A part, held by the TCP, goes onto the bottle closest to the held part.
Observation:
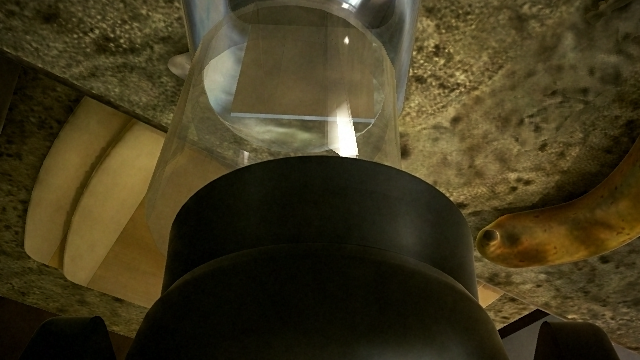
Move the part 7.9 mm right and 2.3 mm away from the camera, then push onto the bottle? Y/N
No. That move goes the wrong way. Move the part 7.9 mm left and 2.3 mm away from the camera. Then guide it straight on.
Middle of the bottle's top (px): [274, 239]
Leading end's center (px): [320, 259]
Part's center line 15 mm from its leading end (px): [318, 346]
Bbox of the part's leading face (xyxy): [169, 153, 472, 330]
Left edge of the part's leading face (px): [170, 249]
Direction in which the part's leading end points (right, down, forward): [0.02, -0.74, 0.67]
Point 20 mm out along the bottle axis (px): [260, 349]
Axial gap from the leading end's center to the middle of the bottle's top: 4.9 mm
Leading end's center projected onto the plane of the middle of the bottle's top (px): [322, 235]
